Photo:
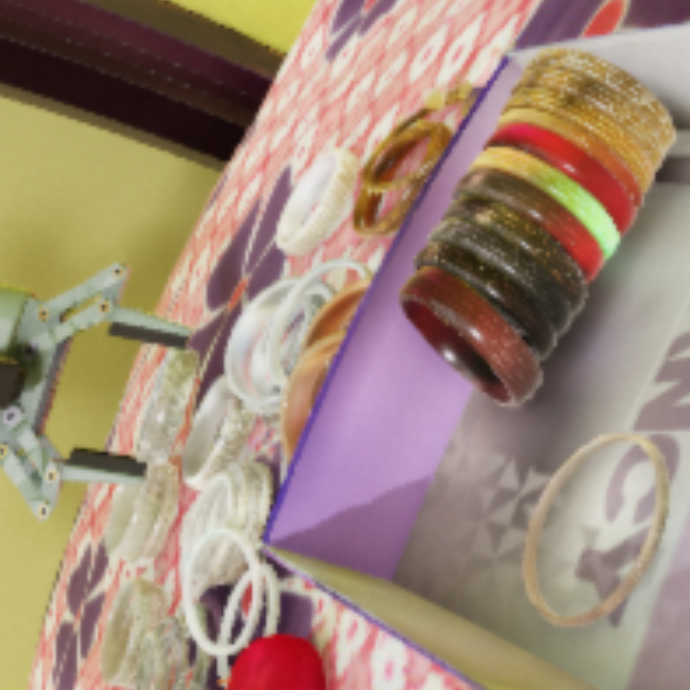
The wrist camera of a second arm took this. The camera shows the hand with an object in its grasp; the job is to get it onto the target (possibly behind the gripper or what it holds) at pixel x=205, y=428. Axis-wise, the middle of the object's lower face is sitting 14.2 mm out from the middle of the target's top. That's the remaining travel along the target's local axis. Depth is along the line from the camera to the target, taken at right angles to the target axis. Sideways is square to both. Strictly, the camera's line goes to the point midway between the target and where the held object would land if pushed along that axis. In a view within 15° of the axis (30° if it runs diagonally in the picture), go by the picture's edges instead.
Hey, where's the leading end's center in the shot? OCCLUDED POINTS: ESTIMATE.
(180, 408)

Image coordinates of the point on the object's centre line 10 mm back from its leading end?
(165, 405)

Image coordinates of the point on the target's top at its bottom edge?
(185, 484)

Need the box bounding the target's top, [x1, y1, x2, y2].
[181, 372, 233, 485]

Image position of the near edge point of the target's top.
(222, 432)

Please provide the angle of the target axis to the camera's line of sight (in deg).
71.3

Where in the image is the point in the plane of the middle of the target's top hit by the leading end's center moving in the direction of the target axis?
(200, 413)

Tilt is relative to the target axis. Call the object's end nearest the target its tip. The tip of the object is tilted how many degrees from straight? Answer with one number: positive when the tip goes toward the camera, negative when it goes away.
+11.5°

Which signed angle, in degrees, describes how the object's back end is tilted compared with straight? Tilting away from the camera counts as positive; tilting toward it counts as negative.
+11.5°

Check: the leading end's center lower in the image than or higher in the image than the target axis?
Higher

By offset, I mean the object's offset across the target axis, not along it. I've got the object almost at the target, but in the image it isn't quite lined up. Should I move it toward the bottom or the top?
bottom

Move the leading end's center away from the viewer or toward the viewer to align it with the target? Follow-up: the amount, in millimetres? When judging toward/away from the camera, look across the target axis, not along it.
Hard to tell from this view: somewhere between 37 mm toward and 8 mm toward. I'd look again from closer, or from another side.
